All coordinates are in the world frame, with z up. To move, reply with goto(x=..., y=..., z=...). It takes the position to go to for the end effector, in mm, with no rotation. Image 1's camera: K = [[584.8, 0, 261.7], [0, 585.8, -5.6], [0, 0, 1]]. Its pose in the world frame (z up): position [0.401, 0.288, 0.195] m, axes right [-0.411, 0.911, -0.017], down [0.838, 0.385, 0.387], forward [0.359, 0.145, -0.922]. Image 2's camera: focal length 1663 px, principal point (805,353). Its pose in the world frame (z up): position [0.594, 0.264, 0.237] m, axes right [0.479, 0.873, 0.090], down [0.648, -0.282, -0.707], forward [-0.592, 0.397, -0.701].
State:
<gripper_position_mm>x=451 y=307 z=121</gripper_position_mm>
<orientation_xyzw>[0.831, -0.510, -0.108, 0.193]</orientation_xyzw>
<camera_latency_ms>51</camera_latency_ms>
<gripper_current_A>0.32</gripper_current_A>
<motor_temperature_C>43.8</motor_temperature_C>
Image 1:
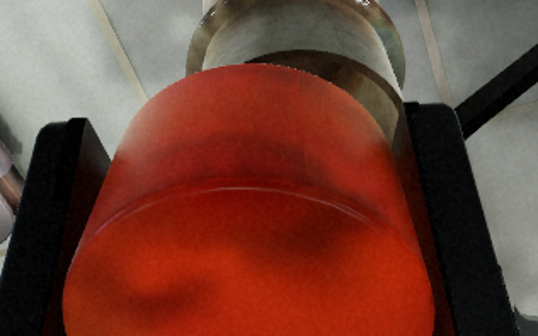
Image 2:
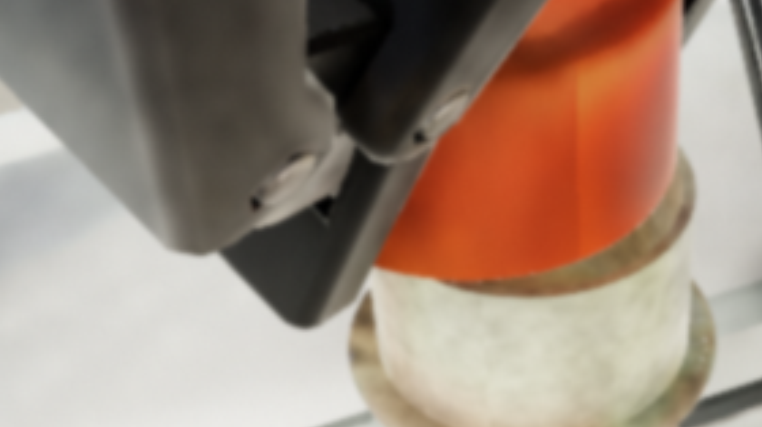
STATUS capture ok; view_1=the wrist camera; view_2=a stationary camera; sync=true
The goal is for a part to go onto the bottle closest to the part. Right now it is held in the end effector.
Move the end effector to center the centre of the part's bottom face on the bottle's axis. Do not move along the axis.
goto(x=448, y=314, z=121)
